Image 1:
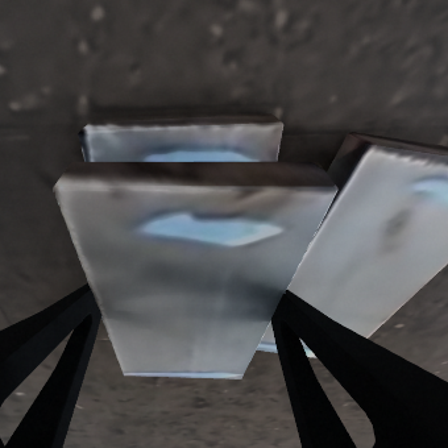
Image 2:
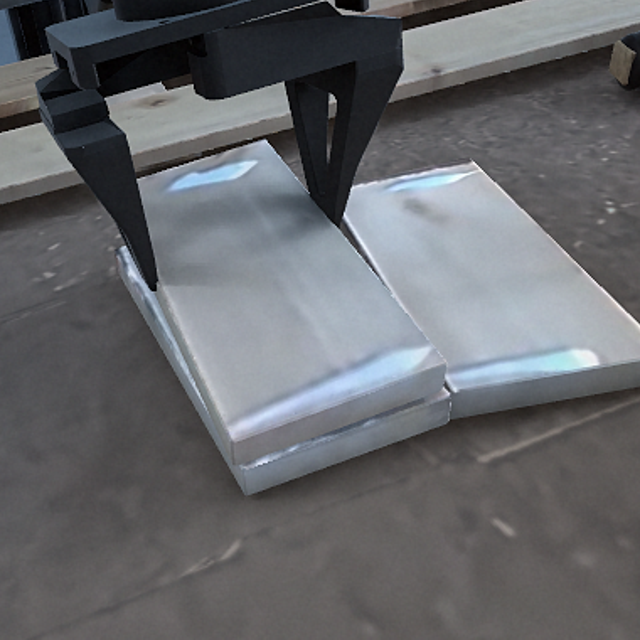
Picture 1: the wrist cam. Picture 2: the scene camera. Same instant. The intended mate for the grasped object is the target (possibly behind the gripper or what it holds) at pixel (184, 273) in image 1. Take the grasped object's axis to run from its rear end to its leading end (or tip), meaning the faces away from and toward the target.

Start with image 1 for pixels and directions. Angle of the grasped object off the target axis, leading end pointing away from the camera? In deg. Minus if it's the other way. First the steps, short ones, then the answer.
Leading end at (185, 294)
10 mm back along its center line: (184, 313)
If it were straight, that would be at (185, 312)
The difference has a component of 1.5 px away from the camera
At about 1.29 px/mm, that's 1.5 / 1.29 = 1.2 mm
Its rear end leans asin(1.2 / 10) = 7° that way, so its leading end points toward the camera
Final answer: -7

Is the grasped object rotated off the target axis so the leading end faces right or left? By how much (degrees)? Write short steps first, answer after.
Leading end at (185, 294)
10 mm back along its center line: (184, 313)
If it were straight, that would be at (185, 312)
The difference has a component of 0.3 px left
At about 2.12 px/mm, that's 0.3 / 2.12 = 0.1 mm
Its rear end leans asin(0.1 / 10) = 1° that way, so its leading end points right
Final answer: right, 1°

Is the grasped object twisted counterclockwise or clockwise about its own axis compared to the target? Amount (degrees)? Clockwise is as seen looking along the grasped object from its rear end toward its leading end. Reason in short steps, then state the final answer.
Across its leading end, its midline runs from (108, 291) to (262, 297)
Matched to the target, that would run from (108, 294) to (263, 294)
So it's rolled about 3° clockwise
Final answer: clockwise, 3°

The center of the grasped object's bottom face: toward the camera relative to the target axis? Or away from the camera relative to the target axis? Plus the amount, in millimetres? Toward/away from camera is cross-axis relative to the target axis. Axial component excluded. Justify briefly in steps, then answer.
Image 1: leading end at (185, 294), target at (184, 273)
Image 2: leading end at (252, 287), target at (252, 309)
Let g be the gap along the axis, d the offset away from image 1's camera, and s the offset to the right in image 1
s ≈ 0.8 mm
In image 1 it looks 10.0 mm out along the axis: 0.74 g + 0.67 d = 10.0
In image 2 it looks 8.9 mm out along the axis: 0.79 g - 0.58 d + 0.2 s = 8.9
Solving: g = 12.2 mm, d = 1.5 mm
Final answer: away, 1.5 mm
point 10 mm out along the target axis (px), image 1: (183, 288)
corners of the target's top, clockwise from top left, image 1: (70, 129), (285, 123), (244, 349), (132, 350)
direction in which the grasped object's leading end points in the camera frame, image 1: [0.03, -0.65, 0.76]
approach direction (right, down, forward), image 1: [0.01, -0.56, 0.83]
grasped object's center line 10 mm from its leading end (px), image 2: (251, 269)
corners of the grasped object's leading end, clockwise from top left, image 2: (112, 210), (266, 164), (446, 394), (233, 468)
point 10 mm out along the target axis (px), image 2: (250, 290)
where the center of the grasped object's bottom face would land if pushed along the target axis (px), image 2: (255, 310)
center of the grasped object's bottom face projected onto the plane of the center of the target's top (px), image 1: (185, 275)

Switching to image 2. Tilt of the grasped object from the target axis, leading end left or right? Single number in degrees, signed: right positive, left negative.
-2

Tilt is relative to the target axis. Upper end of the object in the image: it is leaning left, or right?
right
